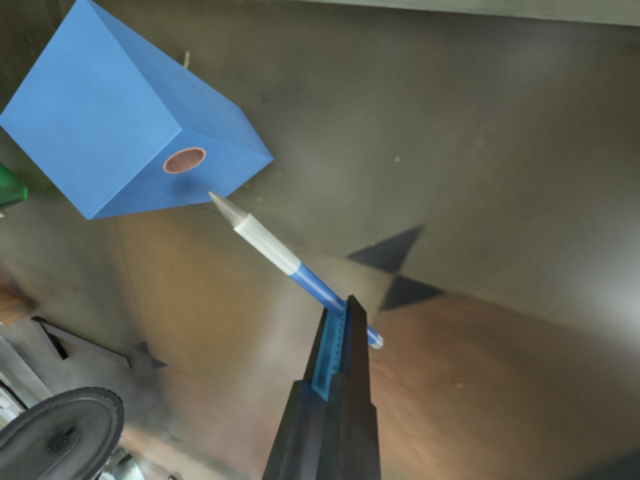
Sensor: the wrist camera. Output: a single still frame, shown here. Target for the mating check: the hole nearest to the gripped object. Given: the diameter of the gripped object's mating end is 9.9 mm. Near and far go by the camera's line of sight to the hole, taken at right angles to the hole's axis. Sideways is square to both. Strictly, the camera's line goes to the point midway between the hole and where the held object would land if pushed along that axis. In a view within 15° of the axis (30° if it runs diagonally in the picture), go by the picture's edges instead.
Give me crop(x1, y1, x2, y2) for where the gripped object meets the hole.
crop(140, 110, 280, 250)
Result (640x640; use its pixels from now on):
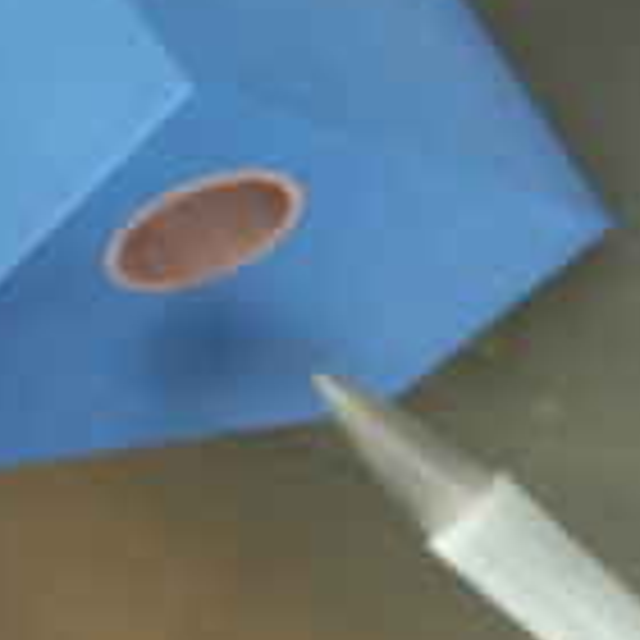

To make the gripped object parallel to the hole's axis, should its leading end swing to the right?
Yes

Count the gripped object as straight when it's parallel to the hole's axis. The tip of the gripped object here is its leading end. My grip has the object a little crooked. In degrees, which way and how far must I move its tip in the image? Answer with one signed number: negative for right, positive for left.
-12.1°

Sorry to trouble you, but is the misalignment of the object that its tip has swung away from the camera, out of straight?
No

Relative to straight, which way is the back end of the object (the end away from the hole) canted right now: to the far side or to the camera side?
Far side

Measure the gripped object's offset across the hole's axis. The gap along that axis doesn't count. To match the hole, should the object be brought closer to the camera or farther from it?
Farther

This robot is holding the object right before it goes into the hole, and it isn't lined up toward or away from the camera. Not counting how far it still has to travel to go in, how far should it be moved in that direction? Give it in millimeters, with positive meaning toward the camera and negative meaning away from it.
-2 mm
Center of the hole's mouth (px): [209, 233]
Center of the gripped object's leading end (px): [316, 374]
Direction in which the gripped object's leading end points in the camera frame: [-0.61, -0.66, -0.45]
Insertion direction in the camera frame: [-0.55, -0.81, -0.18]
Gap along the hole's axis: 15 mm
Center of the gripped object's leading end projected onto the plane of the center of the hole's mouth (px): [201, 224]
